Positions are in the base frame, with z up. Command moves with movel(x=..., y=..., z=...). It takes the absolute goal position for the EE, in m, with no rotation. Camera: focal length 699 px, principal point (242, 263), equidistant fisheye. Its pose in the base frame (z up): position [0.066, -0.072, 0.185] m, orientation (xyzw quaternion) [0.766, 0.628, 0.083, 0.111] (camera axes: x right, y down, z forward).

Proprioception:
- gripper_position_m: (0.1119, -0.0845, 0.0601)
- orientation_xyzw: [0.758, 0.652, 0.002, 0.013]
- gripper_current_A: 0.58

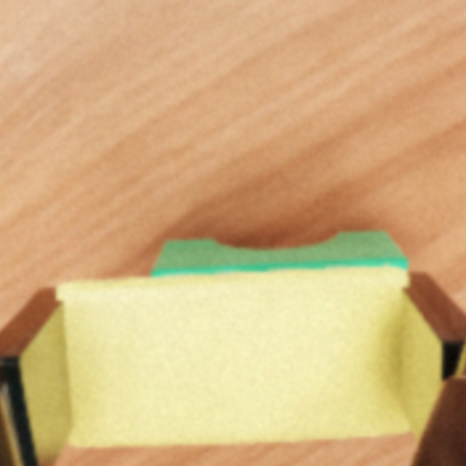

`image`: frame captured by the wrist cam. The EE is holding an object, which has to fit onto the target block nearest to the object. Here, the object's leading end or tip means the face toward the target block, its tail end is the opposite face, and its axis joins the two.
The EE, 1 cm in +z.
movel(x=0.1119, y=-0.0845, z=0.0701)
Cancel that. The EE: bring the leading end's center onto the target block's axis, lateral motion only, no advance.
movel(x=0.1213, y=-0.0758, z=0.0601)
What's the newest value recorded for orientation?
[0.758, 0.652, 0.002, 0.013]
